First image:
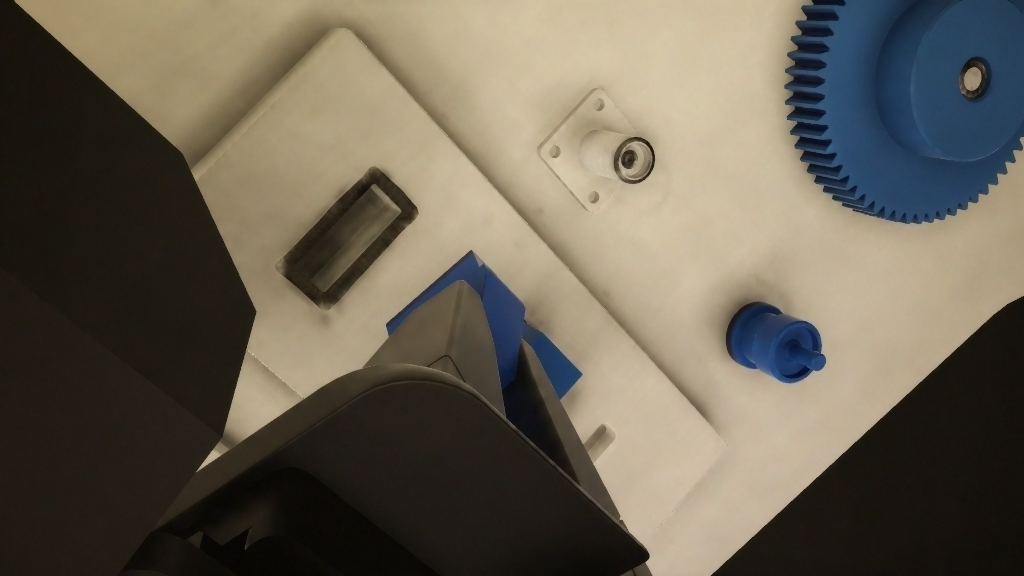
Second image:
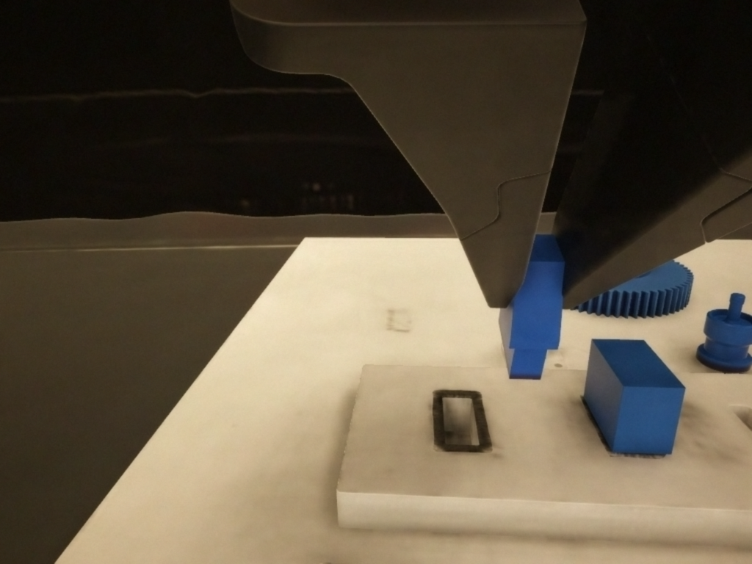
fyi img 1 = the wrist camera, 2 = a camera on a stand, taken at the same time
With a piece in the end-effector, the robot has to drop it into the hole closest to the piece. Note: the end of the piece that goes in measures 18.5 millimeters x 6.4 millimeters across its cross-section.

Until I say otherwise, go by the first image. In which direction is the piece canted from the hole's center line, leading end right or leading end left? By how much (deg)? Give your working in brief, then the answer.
Leading end at [441, 299]
10 mm back along its center line: [451, 328]
If it were straight, that would be at [464, 315]
The difference has a component of 11.9 px left
At about 6.17 px/mm, that's 11.9 / 6.17 = 1.9 mm
Its back end leans asin(1.9 / 10) = 11° that way, so its leading end points right
=> Right, 11 degrees
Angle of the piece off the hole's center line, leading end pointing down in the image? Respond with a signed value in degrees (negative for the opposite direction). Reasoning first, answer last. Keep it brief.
Leading end at [441, 299]
10 mm back along its center line: [451, 328]
If it were straight, that would be at [464, 315]
The difference has a component of 12.5 px down in the image
At about 6.32 px/mm, that's 12.5 / 6.32 = 2.0 mm
Its back end leans asin(2.0 / 10) = 12° that way, so its leading end points up in the image
=> -12
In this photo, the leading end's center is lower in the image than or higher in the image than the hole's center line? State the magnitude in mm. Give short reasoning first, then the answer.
Leading end at [441, 299], hole at [349, 238]
Gap along the axis ≈ 17.2 mm
Pushed straight in, it lands at [406, 276]
Its miss has a component of 43.4 px down in the image
Scale that way ≈ 5.7 px/mm
Offset = 43.4 / 5.7 = 7.6 mm
=> Lower, 7.6 mm
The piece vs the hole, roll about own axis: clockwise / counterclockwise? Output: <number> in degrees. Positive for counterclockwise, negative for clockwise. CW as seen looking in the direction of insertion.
1
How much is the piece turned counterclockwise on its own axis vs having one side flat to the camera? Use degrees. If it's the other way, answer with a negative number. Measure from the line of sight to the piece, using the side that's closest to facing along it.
24
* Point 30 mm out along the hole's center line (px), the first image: [406, 276]
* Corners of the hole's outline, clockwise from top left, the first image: [374, 181], [404, 212], [325, 294], [293, 265]
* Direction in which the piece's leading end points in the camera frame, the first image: [-0.21, -0.43, 0.88]
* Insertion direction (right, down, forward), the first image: [-0.40, -0.22, 0.89]
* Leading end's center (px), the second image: [518, 348]
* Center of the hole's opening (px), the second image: [459, 418]
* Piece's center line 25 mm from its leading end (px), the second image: [535, 254]
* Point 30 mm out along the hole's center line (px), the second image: [464, 297]
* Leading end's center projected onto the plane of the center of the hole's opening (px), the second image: [512, 414]
